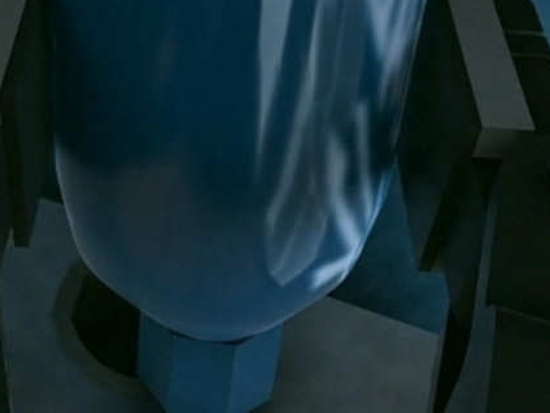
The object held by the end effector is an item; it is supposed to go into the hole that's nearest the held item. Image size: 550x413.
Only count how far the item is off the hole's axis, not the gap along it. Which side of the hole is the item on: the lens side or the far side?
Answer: the lens side

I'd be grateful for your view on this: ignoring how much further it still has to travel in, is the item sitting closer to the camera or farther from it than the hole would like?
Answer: closer

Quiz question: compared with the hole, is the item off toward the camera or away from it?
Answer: Toward it

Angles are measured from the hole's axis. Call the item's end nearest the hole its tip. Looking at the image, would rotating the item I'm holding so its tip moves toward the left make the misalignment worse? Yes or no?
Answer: No

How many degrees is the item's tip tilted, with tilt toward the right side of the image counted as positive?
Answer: 14°

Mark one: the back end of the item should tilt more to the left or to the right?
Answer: right

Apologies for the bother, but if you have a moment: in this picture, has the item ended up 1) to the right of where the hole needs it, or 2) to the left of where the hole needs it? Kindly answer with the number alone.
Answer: 1

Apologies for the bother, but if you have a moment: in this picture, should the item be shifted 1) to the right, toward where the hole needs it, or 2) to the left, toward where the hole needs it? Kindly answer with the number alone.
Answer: 2

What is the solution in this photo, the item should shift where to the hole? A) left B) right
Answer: A
